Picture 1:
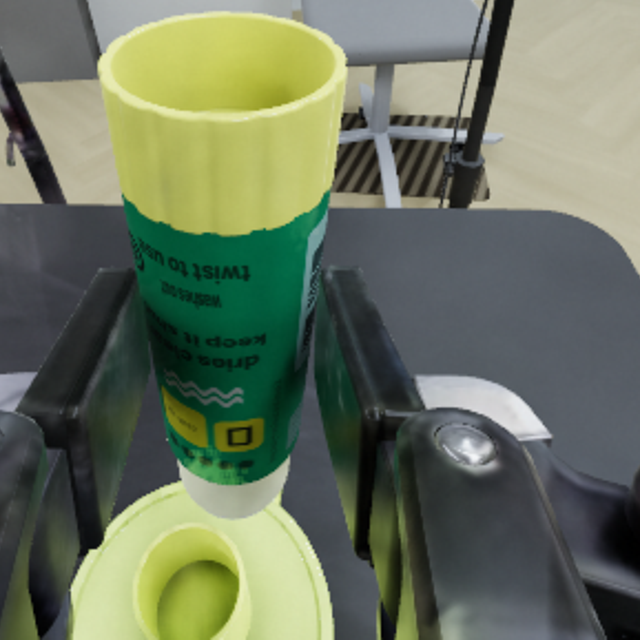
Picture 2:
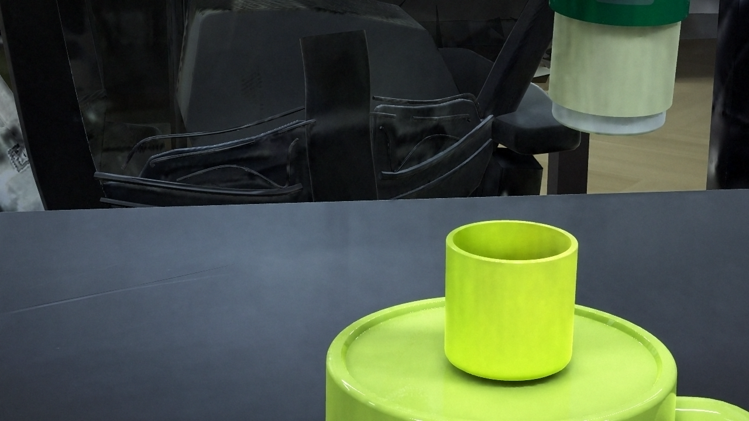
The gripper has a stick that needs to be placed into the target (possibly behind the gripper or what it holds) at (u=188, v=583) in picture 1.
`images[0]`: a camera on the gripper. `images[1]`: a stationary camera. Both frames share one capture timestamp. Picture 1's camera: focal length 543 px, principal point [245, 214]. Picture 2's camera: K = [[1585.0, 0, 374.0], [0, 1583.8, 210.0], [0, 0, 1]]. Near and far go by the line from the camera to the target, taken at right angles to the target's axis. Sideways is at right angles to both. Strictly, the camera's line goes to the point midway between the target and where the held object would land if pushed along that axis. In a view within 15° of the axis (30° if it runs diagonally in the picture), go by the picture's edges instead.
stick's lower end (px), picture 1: [234, 468]
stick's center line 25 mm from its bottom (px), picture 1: [232, 416]
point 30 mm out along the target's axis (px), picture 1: [170, 544]
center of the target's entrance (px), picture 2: [511, 240]
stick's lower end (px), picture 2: [607, 118]
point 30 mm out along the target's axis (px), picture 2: [516, 115]
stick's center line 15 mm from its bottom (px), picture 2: [614, 53]
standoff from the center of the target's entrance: 32.2 mm
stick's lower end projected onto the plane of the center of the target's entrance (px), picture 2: [600, 256]
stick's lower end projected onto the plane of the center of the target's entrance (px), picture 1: [244, 517]

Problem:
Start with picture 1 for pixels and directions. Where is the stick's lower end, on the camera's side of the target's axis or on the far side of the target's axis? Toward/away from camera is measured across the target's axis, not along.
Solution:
far side

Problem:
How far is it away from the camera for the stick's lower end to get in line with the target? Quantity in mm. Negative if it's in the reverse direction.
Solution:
-9.5

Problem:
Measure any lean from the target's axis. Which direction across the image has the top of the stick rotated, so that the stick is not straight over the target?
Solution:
Right

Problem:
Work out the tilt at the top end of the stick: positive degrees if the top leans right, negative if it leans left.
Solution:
+4°
